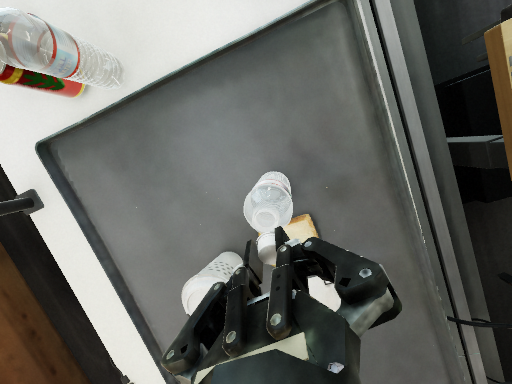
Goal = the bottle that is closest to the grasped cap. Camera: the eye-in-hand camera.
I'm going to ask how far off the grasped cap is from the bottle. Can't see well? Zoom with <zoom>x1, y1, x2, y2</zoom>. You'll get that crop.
<zoom>240, 190, 340, 290</zoom>
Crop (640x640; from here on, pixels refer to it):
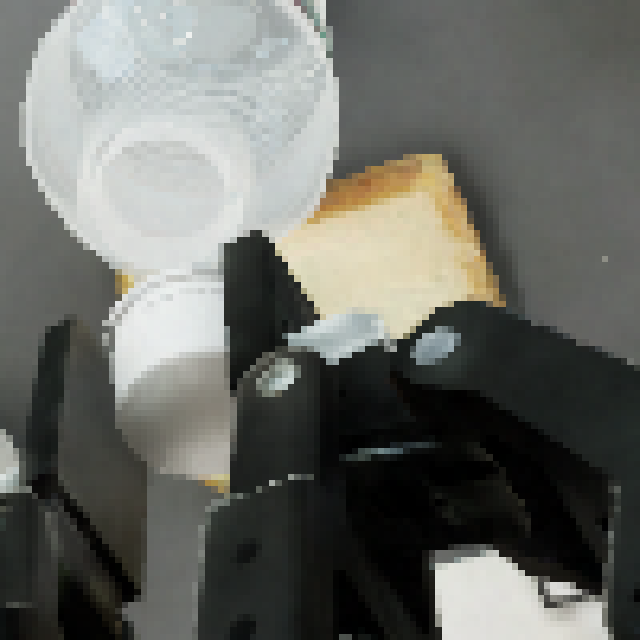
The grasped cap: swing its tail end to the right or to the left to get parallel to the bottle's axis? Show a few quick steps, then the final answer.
Leading end at x=196, y=335
10 mm back along its center line: x=203, y=383
If it were straight, that would be at x=192, y=365
The difference has a component of 13.5 px to the right
At about 7.06 px/mm, that's 13.5 / 7.06 = 1.9 mm
Its tail end leans asin(1.9 / 10) = 11° that way, so its leading end points to the left
=> Left
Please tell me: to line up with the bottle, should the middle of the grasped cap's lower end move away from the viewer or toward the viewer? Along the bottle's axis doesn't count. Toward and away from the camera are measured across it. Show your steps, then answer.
Leading end at x=196, y=335, bottle at x=160, y=205
Gap along the axis ≈ 14.3 mm
Pushed straight on, it lands at x=201, y=296
Its miss has a component of 82.6 px away from the viewer
Scale that way ≈ 5.93 px/mm
Offset = 82.6 / 5.93 = 13.9 mm
=> Toward
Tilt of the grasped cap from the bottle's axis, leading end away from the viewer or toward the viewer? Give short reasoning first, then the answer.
Leading end at x=196, y=335
10 mm back along its center line: x=203, y=383
If it were straight, that would be at x=192, y=365
The difference has a component of 17.4 px away from the viewer
At about 6.45 px/mm, that's 17.4 / 6.45 = 2.7 mm
Its tail end leans asin(2.7 / 10) = 16° that way, so its leading end points toward the viewer
=> Toward
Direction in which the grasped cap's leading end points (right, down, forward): [-0.04, -0.49, 0.87]
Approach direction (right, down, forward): [0.12, -0.21, 0.97]
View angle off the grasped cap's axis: 43 degrees
